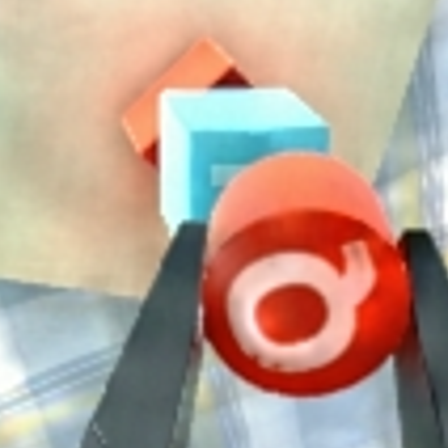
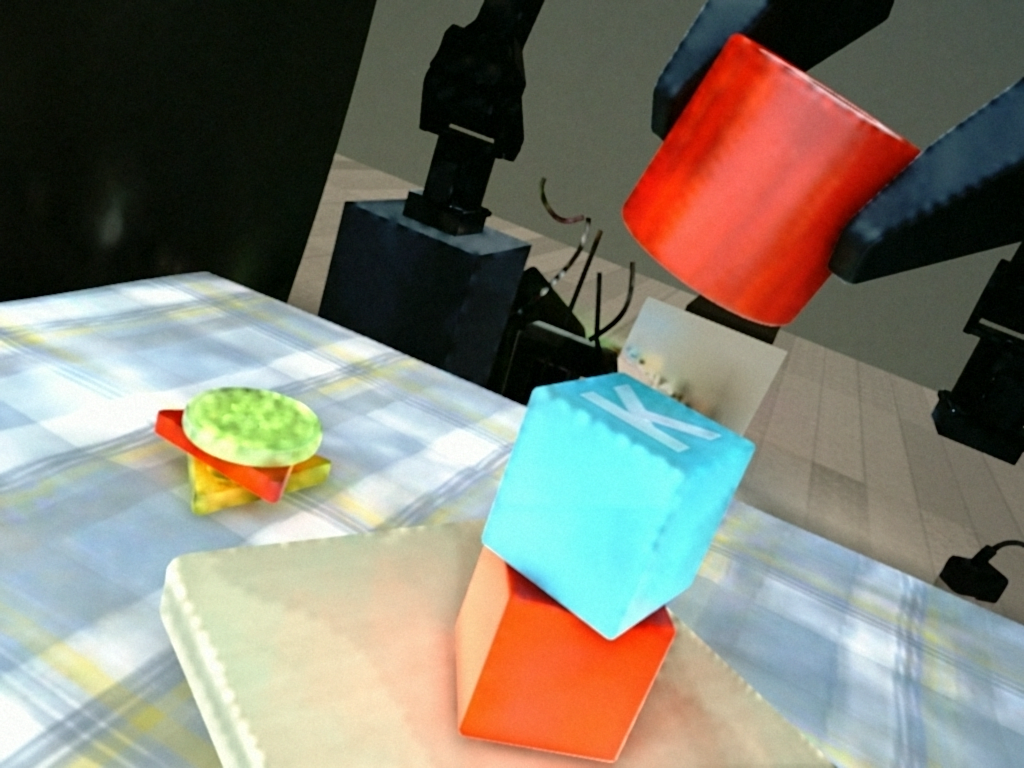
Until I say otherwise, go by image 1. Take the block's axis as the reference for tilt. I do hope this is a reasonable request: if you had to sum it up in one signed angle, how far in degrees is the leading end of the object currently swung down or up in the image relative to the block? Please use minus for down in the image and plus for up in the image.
-2.4°
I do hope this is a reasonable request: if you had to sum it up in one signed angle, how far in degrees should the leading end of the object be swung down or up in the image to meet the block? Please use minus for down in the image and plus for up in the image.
+2.4°
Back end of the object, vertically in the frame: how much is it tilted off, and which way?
2.4°, up
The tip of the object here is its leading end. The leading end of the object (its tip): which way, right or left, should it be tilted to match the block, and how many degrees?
Left, 15.2°
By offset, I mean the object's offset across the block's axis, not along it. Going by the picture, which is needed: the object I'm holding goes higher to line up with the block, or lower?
lower
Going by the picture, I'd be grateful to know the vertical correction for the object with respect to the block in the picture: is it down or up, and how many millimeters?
Down, 3 mm
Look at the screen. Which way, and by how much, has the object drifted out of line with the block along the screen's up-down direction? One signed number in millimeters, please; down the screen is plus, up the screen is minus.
-3 mm
